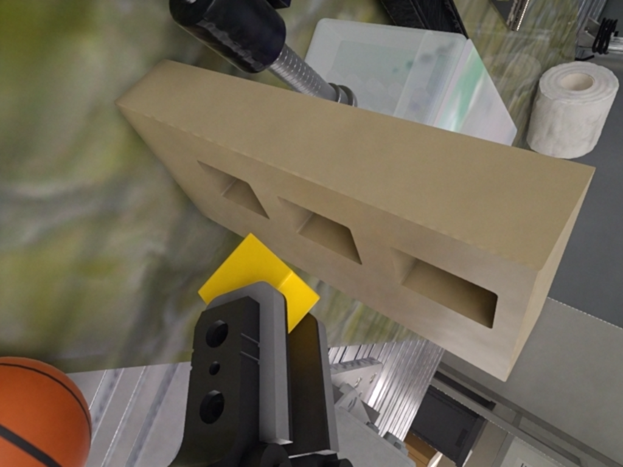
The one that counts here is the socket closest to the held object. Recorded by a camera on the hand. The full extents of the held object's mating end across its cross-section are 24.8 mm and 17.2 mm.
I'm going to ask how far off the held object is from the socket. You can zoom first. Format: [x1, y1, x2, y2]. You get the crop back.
[160, 120, 370, 330]
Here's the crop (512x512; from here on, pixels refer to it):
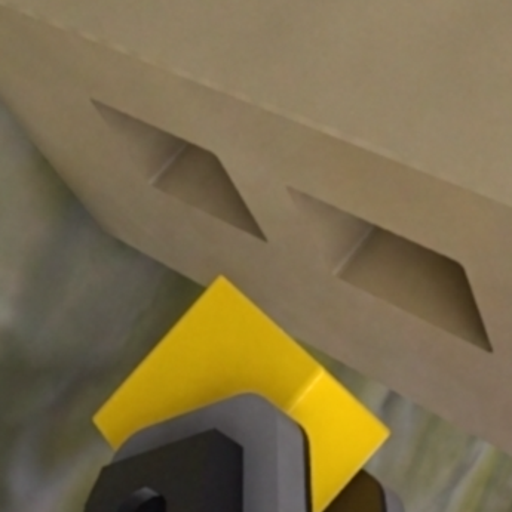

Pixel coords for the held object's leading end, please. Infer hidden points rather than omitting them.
(304, 351)

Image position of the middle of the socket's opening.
(389, 269)

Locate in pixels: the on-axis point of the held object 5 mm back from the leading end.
(276, 381)

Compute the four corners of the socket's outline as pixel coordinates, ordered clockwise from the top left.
(283, 183), (462, 263), (495, 355), (332, 275)

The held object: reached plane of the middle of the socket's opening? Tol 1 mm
No

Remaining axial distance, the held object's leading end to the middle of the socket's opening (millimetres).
15.7 mm

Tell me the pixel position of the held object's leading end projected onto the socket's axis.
(316, 362)

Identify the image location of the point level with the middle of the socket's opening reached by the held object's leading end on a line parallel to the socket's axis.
(378, 258)

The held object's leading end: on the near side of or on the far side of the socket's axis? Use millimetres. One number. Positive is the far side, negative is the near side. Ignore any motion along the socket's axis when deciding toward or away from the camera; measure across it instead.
-0.7

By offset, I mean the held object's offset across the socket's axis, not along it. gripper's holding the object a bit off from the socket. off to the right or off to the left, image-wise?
to the left

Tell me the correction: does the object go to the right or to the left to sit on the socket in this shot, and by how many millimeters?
To the right, 2.0 millimeters

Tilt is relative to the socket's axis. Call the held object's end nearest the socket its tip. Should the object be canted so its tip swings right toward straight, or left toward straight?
Left

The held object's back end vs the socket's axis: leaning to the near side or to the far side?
Far side

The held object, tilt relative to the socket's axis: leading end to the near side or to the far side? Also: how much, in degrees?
Near side, 13.2 degrees

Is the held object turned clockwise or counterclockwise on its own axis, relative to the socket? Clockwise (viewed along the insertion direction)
Counterclockwise

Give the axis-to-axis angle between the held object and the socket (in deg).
13.9 degrees
